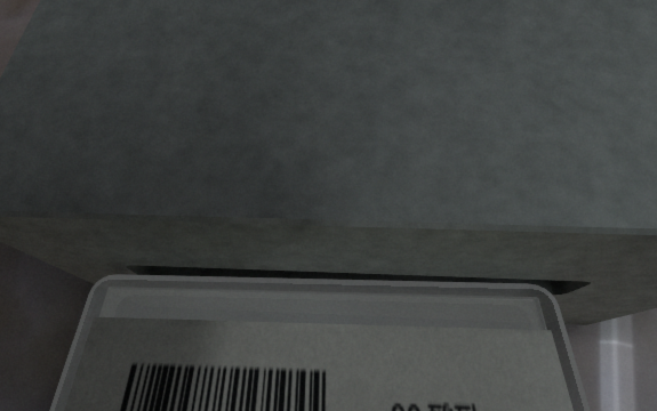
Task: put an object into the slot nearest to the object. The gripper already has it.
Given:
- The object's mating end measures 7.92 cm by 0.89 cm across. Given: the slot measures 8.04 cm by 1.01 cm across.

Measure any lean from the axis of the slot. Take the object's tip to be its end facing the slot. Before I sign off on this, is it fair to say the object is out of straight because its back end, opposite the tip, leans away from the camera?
No

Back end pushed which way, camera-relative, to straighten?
Away from the camera.

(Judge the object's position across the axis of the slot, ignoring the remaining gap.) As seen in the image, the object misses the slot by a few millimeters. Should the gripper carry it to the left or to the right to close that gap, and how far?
To the right, 6 mm
